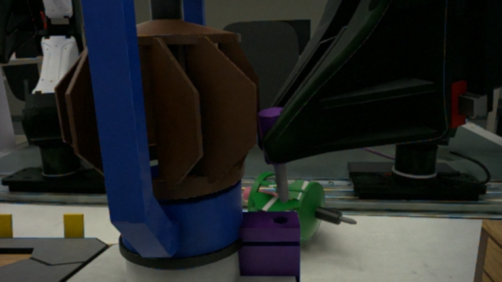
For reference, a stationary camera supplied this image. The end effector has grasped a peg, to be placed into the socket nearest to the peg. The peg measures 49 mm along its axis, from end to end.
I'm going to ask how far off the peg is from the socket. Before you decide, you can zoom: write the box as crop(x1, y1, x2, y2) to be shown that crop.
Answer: crop(230, 150, 330, 250)
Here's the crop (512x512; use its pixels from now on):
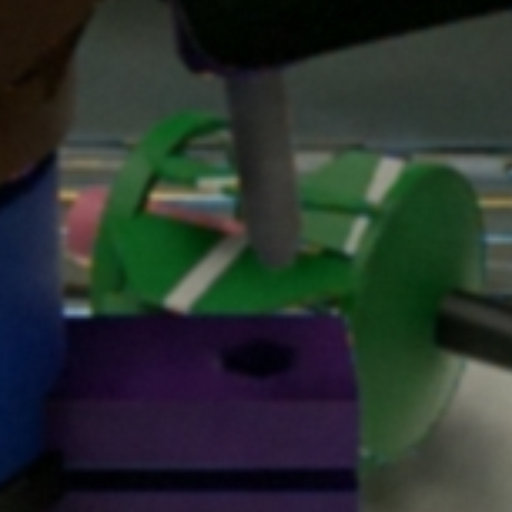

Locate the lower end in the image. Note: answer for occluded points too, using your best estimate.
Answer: [278, 262]

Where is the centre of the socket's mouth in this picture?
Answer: [256, 355]

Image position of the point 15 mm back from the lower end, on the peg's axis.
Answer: [261, 130]

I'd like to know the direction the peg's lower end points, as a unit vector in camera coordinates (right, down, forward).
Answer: [0.14, 0.93, 0.34]

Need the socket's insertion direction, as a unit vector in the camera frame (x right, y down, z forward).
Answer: [0.02, 0.97, 0.26]

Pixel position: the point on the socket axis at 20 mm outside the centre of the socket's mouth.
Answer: [255, 174]

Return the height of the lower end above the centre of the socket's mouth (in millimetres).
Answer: 11 mm

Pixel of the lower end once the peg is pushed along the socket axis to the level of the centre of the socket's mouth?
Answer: [278, 362]

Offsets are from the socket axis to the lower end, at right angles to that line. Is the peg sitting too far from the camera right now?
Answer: No

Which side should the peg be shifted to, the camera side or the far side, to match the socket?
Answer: The far side, 2 mm.

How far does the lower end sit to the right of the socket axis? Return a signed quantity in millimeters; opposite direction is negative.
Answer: 2

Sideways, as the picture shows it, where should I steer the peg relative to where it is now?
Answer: Further left

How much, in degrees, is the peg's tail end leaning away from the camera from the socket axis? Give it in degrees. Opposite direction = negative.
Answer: -6

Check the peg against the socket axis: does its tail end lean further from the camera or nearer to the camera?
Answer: Nearer

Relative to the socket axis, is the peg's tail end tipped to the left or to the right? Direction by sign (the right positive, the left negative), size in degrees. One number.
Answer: -6
